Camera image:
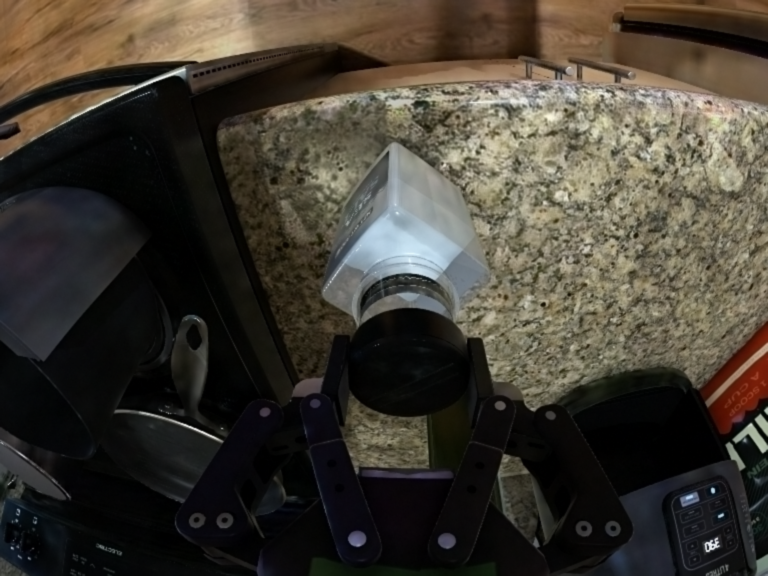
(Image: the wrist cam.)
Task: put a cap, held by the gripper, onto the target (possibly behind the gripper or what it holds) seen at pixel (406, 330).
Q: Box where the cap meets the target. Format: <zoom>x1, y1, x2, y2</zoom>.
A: <zoom>300, 250, 510, 460</zoom>
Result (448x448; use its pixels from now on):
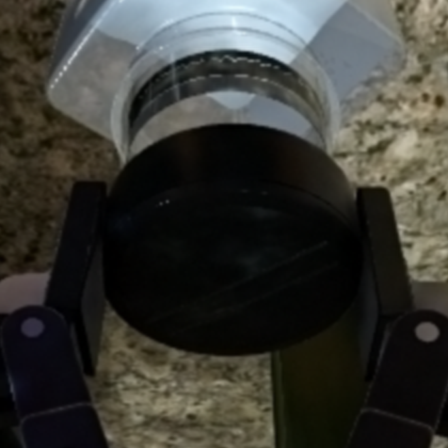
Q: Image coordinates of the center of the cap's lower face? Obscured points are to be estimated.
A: (231, 216)
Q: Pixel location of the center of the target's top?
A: (227, 171)
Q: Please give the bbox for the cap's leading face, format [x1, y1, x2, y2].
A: [107, 121, 354, 293]
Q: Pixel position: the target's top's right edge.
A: (334, 167)
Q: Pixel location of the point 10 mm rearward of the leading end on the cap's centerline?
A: (231, 250)
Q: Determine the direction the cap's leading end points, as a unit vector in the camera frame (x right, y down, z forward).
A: [0.04, -0.60, 0.80]
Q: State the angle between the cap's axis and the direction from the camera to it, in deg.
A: 46
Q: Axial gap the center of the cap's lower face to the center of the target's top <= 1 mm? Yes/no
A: No
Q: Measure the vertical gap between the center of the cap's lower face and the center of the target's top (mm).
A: 11
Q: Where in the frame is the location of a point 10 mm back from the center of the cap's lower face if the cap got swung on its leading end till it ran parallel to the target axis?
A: (232, 250)
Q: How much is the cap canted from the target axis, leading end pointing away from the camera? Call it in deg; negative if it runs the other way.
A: -1
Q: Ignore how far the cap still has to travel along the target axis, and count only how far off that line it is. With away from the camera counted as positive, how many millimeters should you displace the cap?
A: -3 mm
